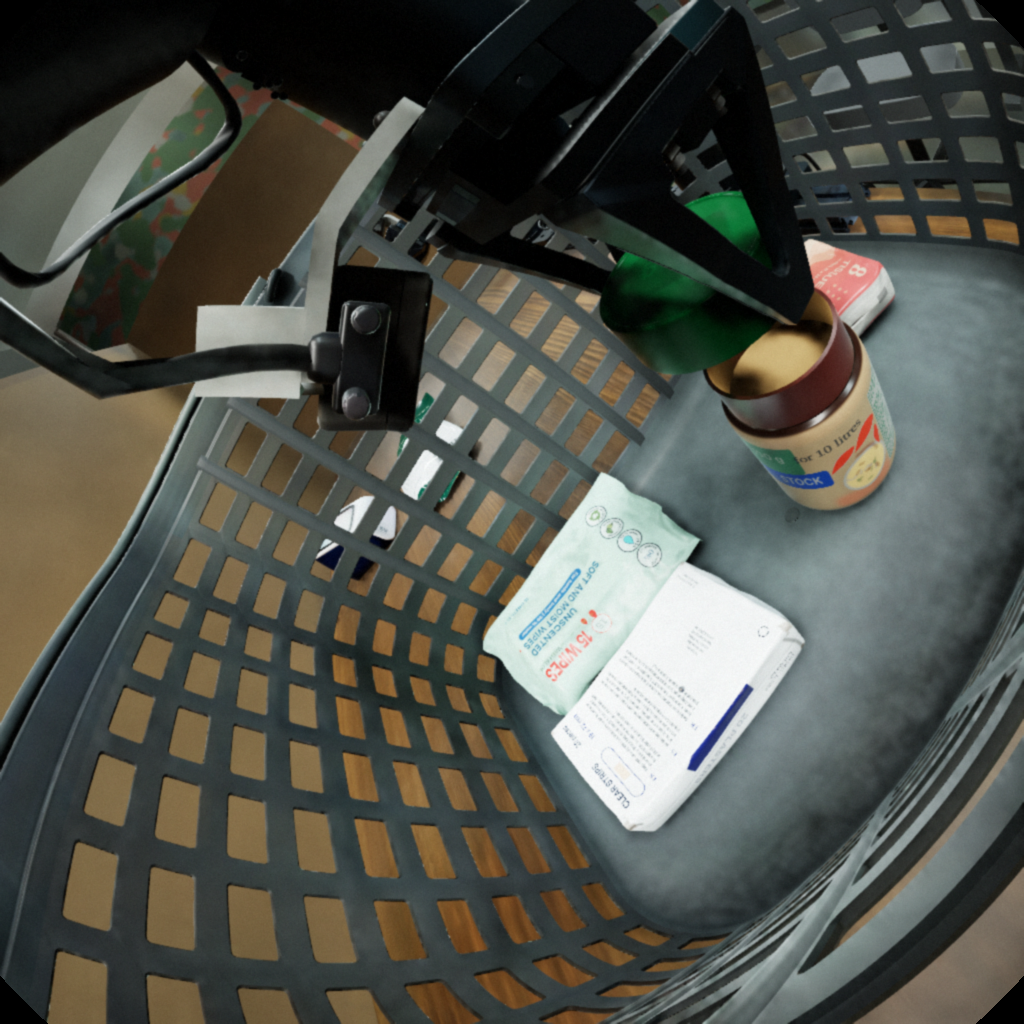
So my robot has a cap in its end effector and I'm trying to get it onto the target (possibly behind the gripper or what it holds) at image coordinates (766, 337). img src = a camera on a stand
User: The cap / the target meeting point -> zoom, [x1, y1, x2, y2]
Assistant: [540, 170, 900, 530]
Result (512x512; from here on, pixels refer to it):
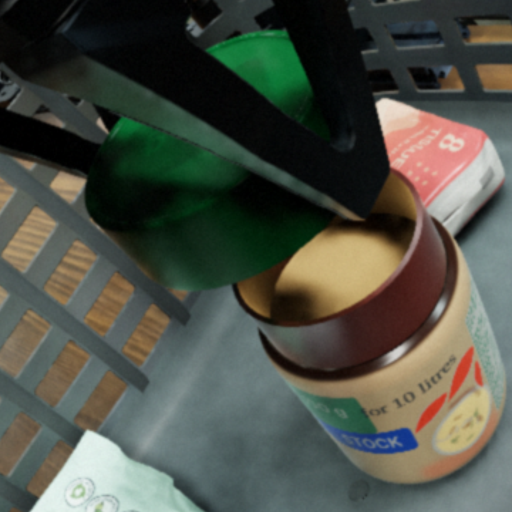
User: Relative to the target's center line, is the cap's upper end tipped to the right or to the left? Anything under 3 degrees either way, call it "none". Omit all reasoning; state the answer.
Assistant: none
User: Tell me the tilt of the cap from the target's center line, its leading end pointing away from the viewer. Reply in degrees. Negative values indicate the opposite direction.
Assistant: 1
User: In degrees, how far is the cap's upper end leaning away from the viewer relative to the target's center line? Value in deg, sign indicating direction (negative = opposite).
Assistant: -1
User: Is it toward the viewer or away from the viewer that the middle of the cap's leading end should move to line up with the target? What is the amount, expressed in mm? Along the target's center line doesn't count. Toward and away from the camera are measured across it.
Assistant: Away, 3.4 mm
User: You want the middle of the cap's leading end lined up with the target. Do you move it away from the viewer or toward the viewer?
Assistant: Away
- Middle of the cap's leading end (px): (243,181)
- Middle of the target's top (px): (321,237)
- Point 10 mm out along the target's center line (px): (303,211)
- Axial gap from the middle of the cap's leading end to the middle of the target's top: 29.7 mm
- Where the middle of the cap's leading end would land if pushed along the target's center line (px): (303,260)
